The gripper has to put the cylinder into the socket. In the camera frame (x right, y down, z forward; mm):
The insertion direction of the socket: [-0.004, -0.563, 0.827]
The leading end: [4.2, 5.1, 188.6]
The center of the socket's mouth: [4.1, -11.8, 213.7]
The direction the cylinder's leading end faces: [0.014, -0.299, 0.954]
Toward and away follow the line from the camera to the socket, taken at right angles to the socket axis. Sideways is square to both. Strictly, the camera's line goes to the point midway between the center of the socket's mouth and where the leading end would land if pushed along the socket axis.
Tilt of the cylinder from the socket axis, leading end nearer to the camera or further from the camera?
Further
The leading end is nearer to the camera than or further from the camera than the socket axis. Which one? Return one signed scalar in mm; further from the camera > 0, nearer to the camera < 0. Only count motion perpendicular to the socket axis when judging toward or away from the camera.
-0.2
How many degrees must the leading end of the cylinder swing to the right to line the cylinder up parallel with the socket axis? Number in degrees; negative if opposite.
0
